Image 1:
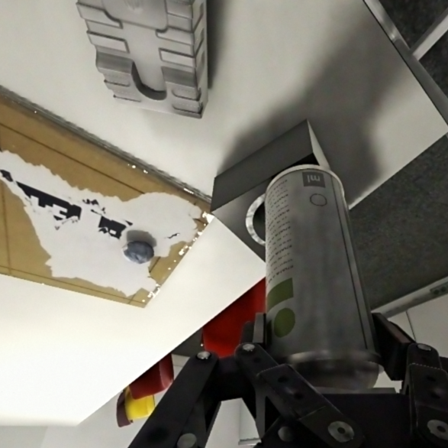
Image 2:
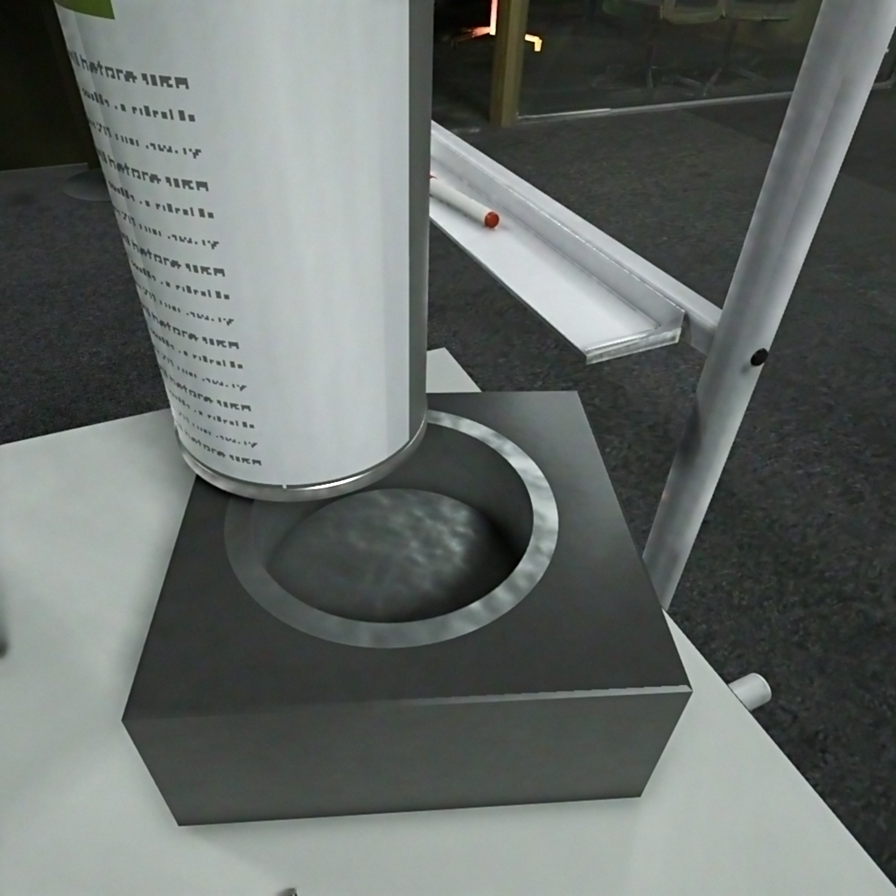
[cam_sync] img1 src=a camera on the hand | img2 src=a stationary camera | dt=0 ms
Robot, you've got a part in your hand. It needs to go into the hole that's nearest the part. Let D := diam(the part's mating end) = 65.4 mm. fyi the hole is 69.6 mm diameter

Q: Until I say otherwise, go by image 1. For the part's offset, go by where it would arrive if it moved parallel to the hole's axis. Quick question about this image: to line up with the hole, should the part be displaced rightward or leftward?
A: It should be displaced leftward.
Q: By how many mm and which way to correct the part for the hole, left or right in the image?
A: 15.1 mm left
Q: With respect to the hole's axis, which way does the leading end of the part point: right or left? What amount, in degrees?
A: right, 0.7 degrees
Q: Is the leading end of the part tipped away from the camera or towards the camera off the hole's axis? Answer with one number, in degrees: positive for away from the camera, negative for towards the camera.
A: -0.3
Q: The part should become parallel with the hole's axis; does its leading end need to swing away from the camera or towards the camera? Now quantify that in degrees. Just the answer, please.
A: away, 0.3 degrees
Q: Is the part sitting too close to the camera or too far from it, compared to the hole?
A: Too close
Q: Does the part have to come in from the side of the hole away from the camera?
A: No
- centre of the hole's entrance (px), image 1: (288, 223)
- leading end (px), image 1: (303, 200)
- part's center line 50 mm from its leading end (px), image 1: (308, 247)
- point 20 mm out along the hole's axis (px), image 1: (290, 238)
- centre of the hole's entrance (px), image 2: (393, 505)
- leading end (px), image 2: (305, 414)
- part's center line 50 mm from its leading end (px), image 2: (282, 235)
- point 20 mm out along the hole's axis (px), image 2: (392, 444)
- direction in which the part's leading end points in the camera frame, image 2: [-0.04, 0.75, 0.66]
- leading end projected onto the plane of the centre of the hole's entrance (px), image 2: (308, 440)
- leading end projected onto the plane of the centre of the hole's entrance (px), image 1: (302, 193)
